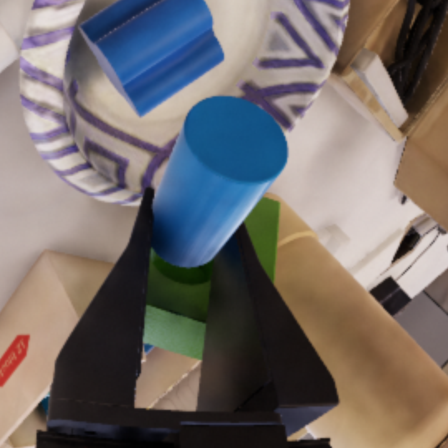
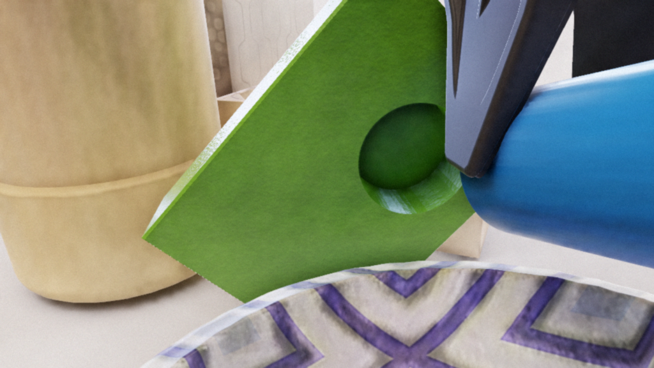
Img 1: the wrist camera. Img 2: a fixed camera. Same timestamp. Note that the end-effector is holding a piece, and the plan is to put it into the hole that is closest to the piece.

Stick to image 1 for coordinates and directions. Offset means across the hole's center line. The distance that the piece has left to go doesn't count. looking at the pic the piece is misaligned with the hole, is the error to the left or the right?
to the left
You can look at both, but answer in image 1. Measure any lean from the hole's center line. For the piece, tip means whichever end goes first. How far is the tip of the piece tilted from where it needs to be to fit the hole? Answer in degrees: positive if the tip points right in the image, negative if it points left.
-6°
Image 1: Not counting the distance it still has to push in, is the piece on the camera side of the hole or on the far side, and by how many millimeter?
On the camera side, 15.2 mm.
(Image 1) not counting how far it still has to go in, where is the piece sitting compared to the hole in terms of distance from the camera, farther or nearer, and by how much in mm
nearer, 15.2 mm
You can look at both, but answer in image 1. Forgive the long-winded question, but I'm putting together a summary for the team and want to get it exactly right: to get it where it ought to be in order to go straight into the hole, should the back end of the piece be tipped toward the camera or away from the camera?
Away
